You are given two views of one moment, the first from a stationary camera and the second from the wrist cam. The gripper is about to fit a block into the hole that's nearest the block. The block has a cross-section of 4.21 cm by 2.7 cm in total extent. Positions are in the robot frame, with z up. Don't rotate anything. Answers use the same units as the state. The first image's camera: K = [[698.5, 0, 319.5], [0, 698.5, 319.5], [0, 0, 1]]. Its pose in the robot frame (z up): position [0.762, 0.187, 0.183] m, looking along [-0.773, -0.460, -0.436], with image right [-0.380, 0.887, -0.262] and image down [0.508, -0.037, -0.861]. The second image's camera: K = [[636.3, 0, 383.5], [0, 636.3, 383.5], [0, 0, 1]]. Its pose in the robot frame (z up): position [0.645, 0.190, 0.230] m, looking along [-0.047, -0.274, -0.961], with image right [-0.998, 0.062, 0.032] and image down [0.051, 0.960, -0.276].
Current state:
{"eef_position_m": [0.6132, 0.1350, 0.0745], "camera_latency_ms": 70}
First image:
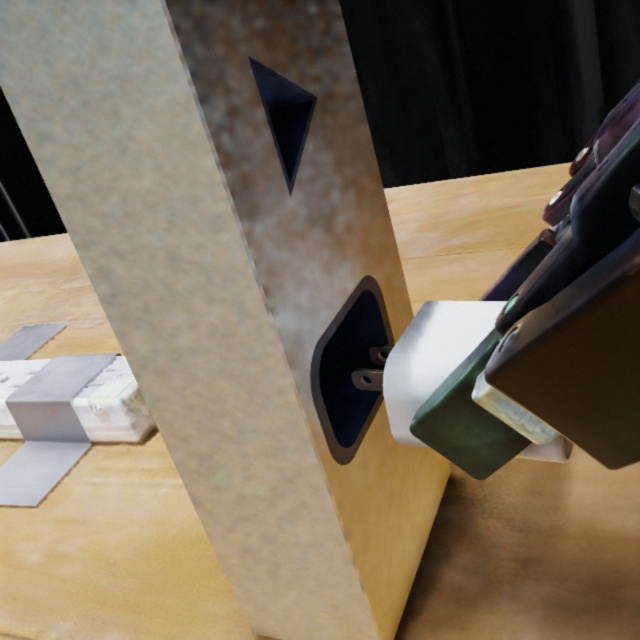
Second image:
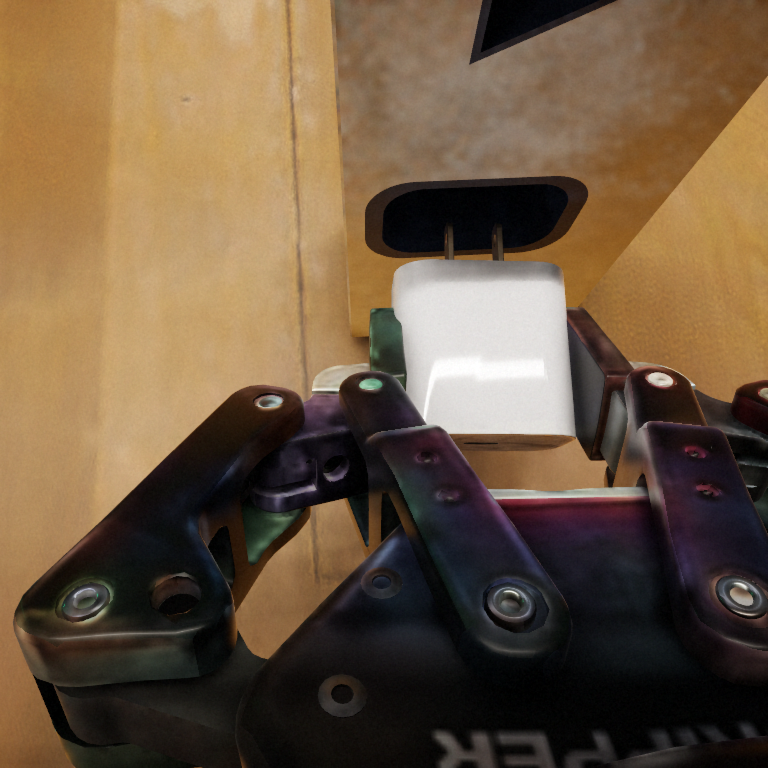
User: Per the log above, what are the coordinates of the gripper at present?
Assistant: [0.6132, 0.1350, 0.0745]

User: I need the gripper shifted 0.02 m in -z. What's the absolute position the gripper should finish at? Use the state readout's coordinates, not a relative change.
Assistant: [0.6132, 0.1350, 0.0545]

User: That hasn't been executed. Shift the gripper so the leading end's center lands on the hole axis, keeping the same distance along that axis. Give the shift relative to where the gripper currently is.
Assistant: [0.0001, 0.0000, 0.0004]
